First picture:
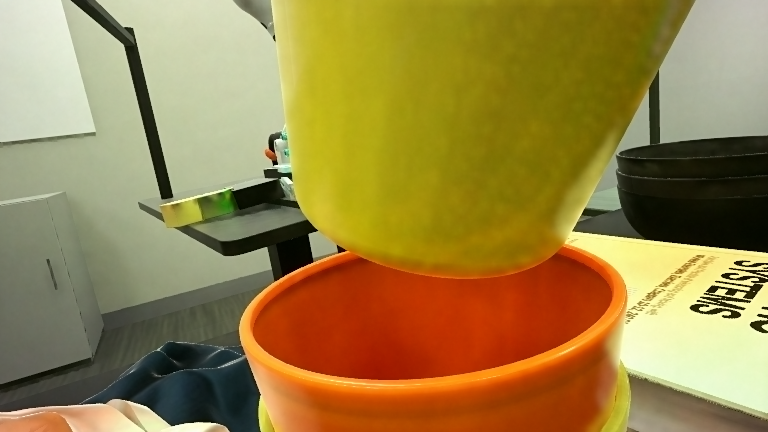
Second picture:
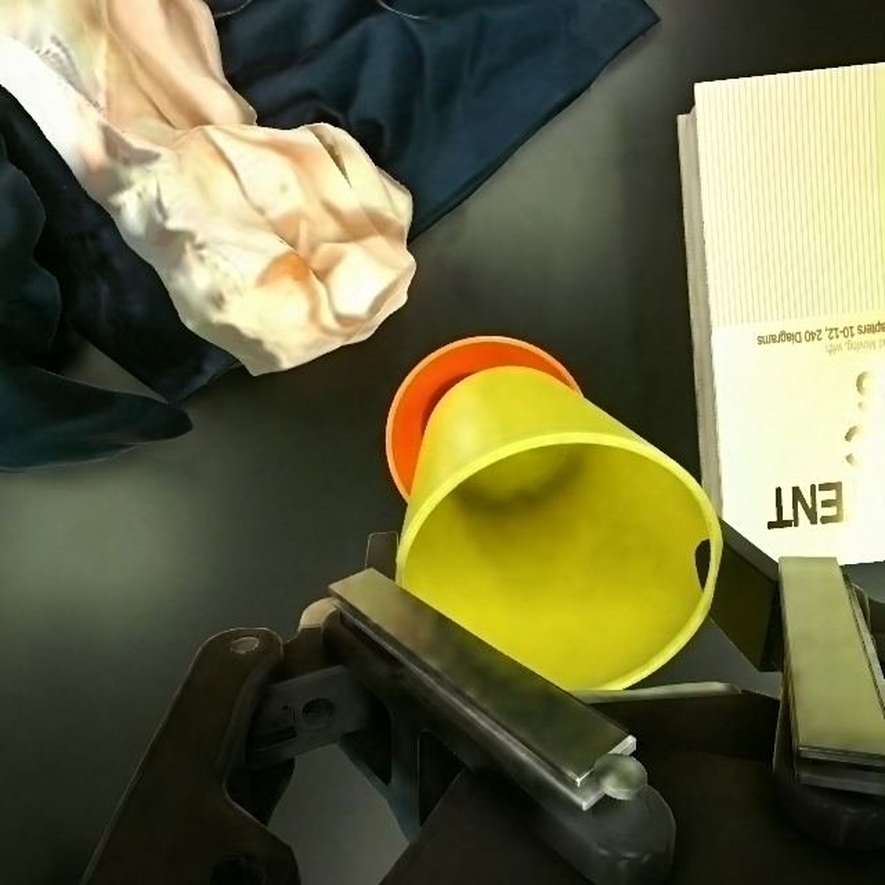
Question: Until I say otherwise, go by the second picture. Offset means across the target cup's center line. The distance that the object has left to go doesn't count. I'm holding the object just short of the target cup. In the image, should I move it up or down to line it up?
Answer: down
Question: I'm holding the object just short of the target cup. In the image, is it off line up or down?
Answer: up
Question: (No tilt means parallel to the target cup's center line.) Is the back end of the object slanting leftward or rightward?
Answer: It slants rightward.
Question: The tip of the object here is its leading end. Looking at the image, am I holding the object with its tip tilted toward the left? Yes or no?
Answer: Yes
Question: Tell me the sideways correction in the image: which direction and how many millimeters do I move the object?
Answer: Left, 4.2 mm
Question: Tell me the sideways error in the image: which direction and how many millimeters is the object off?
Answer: Right, 4.2 mm
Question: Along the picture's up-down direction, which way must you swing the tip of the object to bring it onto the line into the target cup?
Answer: Downward
